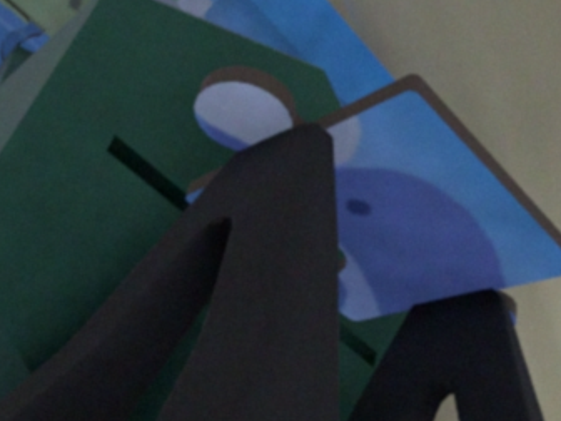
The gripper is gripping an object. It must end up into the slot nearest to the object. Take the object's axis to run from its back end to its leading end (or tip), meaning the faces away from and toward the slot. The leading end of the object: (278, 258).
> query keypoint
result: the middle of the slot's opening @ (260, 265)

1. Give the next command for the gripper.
Roll the object 4° clockwise, as seen from its back end. Move the object 3.2 mm away from the camera. Then slide it straight in.
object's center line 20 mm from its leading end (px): (378, 225)
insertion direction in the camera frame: [-0.69, 0.24, 0.69]
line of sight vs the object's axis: 48°
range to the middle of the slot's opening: 12.0 cm
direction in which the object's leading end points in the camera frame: [-0.69, 0.23, 0.69]
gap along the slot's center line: 7.1 mm
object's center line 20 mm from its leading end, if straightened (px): (378, 224)
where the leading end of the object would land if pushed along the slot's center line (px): (247, 268)
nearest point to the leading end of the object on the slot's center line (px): (290, 255)
